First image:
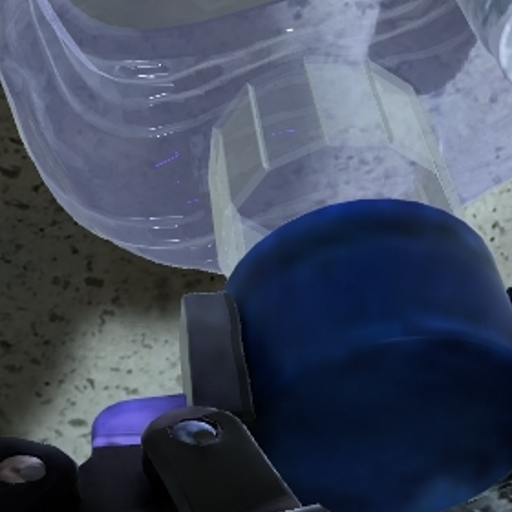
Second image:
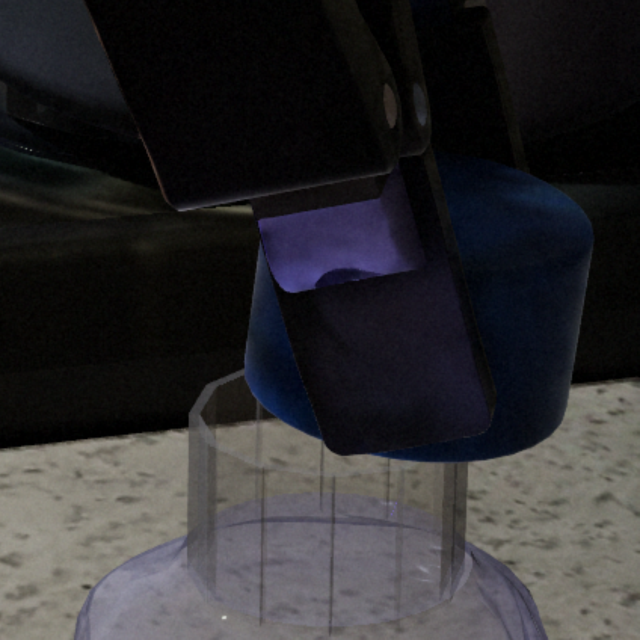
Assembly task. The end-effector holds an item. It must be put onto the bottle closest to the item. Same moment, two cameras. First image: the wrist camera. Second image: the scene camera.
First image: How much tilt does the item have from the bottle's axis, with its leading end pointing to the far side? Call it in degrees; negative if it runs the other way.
-6

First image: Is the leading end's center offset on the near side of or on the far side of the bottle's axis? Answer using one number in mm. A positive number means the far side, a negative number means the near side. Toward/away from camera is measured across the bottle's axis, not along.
9.6

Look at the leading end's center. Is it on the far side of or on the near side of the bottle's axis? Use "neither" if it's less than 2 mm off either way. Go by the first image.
far side
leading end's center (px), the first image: [355, 300]
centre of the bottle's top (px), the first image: [340, 241]
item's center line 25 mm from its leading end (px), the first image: [388, 433]
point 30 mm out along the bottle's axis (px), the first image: [376, 385]
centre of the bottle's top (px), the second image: [328, 415]
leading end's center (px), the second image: [403, 395]
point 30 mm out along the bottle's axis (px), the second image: [333, 201]
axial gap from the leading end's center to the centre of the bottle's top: 2.6 mm
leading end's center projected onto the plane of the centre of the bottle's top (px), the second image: [402, 413]
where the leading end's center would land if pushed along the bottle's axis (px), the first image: [352, 289]

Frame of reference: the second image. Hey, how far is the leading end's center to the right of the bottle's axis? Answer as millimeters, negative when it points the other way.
9.5

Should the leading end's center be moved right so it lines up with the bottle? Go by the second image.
no
